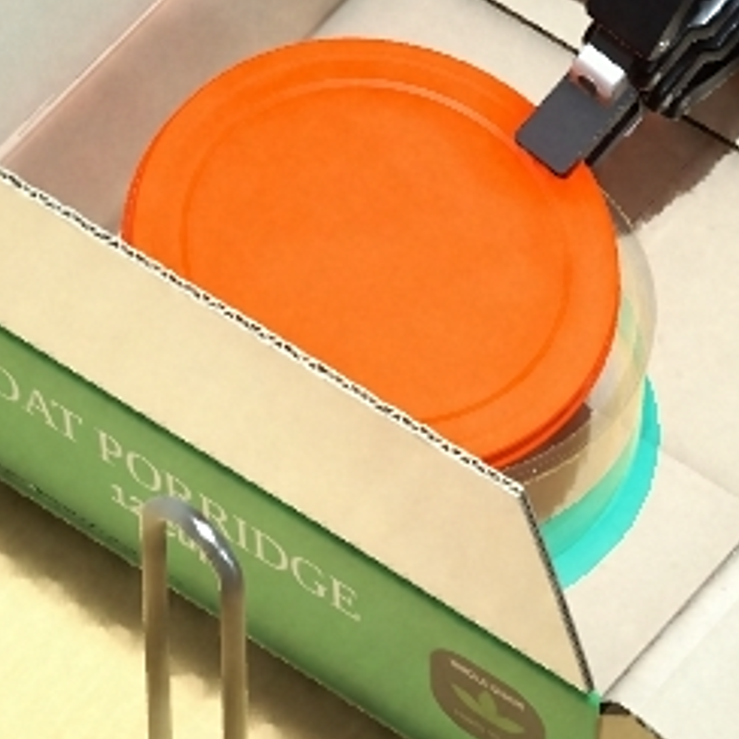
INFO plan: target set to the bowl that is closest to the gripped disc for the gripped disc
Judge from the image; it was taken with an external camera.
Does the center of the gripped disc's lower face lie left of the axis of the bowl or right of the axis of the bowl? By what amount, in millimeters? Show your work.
Leading end at (371, 264), bowl at (423, 302)
Gap along the axis ≈ 28.4 mm
Pushed straight on, it lands at (371, 317)
Its miss has a component of 51.5 px left
Scale that way ≈ 3.14 px/mm
Offset = 51.5 / 3.14 = 16.4 mm
=> left, 16.4 mm
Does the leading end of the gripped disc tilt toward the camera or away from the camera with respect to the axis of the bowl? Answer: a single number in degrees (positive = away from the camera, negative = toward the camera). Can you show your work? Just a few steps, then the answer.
Leading end at (371, 264)
10 mm back along its center line: (377, 248)
If it were straight, that would be at (371, 245)
The difference has a component of 3.2 px toward the camera
At about 2.55 px/mm, that's 3.2 / 2.55 = 1.3 mm
Its back end leans asin(1.3 / 10) = 7° that way, so its leading end points away from the camera
=> 7
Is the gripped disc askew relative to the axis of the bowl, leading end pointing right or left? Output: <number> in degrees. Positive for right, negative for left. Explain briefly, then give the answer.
Leading end at (371, 264)
10 mm back along its center line: (377, 248)
If it were straight, that would be at (371, 245)
The difference has a component of 5.6 px right
At about 3.18 px/mm, that's 5.6 / 3.18 = 1.8 mm
Its back end leans asin(1.8 / 10) = 10° that way, so its leading end points left
=> -10
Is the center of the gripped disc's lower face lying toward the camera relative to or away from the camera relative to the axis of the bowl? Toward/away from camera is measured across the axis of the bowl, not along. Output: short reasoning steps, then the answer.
Leading end at (371, 264), bowl at (423, 302)
Gap along the axis ≈ 28.4 mm
Pushed straight on, it lands at (371, 317)
Its miss has a component of 15.1 px toward the camera
Scale that way ≈ 2.53 px/mm
Offset = 15.1 / 2.53 = 6.0 mm
=> toward
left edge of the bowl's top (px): (190, 301)
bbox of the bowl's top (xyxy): [191, 119, 655, 493]
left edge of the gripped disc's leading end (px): (120, 241)
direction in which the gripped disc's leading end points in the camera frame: [-0.16, 0.49, 0.86]
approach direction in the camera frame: [0.02, 0.61, 0.80]
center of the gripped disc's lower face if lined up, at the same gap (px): (423, 249)
